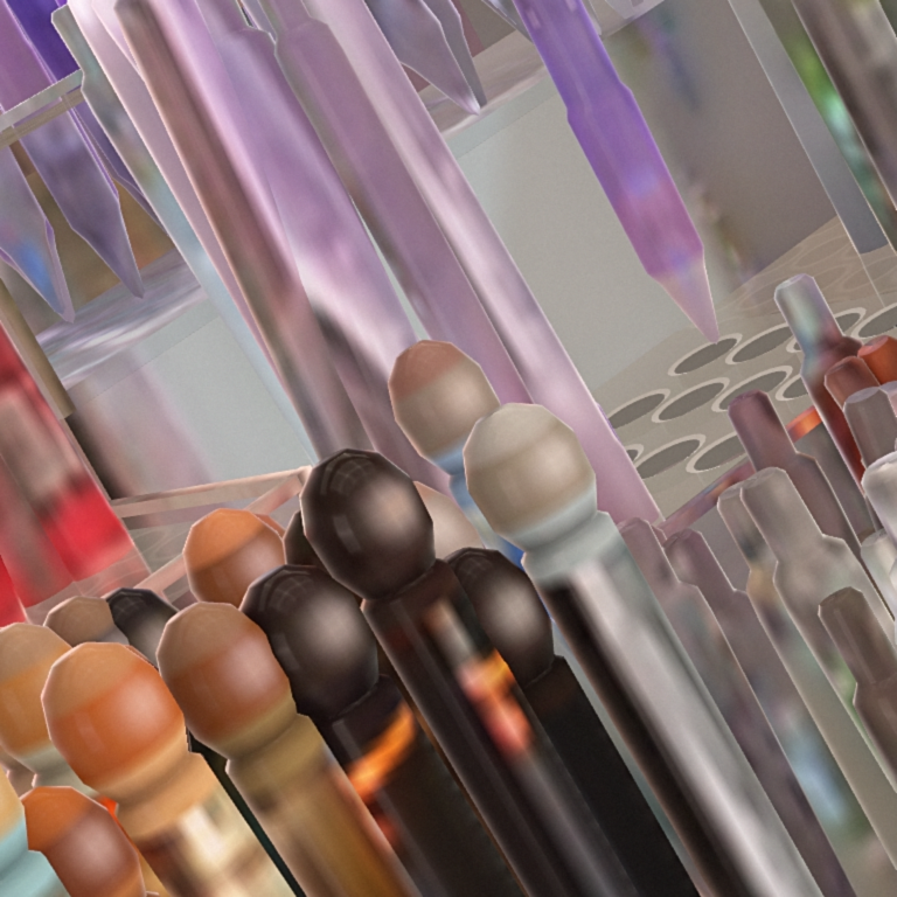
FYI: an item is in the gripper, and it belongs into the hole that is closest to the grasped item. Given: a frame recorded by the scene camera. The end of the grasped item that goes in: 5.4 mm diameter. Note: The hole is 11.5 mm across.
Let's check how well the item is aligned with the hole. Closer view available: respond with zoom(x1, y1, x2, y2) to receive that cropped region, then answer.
zoom(600, 150, 870, 420)
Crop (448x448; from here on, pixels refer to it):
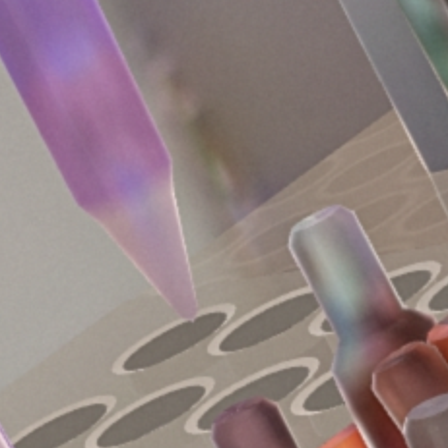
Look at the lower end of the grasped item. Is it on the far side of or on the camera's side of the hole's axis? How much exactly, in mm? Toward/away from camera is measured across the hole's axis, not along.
0.6 mm to the camera's side
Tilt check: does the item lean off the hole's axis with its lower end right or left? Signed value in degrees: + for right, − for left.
-1.4
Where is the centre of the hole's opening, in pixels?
(173, 338)
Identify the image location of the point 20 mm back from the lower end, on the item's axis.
(105, 144)
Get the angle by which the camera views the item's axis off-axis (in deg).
76.2
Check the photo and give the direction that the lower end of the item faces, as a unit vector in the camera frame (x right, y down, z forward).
[0.45, 0.86, 0.23]
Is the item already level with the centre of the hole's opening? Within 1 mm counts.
yes
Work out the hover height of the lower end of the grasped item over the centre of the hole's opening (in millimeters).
0.7
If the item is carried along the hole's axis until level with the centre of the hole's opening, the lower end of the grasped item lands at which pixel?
(196, 327)
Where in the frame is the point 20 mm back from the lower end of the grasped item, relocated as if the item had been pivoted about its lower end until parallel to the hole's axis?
(100, 146)
